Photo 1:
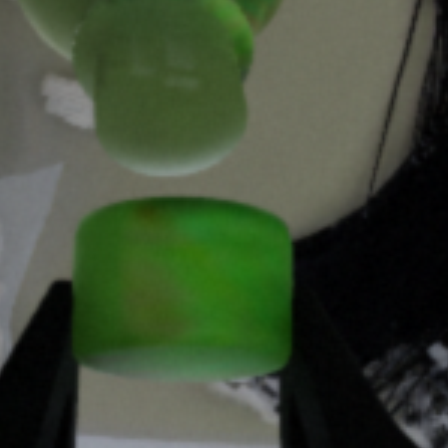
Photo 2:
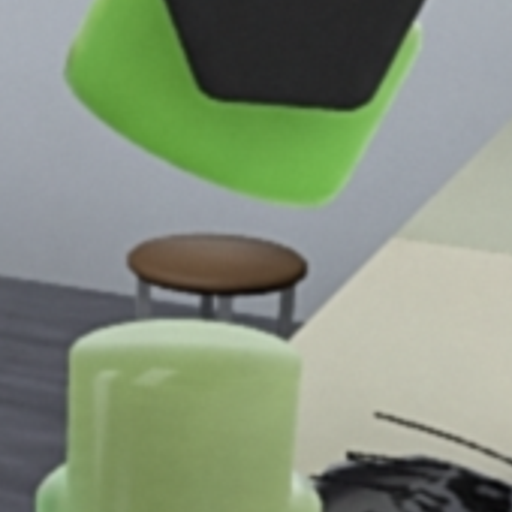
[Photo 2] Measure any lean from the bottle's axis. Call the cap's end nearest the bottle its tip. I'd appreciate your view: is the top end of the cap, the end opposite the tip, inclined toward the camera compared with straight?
Yes
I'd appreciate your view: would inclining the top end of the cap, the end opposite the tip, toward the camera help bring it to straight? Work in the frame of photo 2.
No
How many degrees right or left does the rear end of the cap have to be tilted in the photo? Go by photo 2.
22.1° left.
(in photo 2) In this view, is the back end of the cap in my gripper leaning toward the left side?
No
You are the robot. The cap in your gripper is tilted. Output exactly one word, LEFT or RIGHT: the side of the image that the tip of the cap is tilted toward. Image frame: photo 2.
LEFT
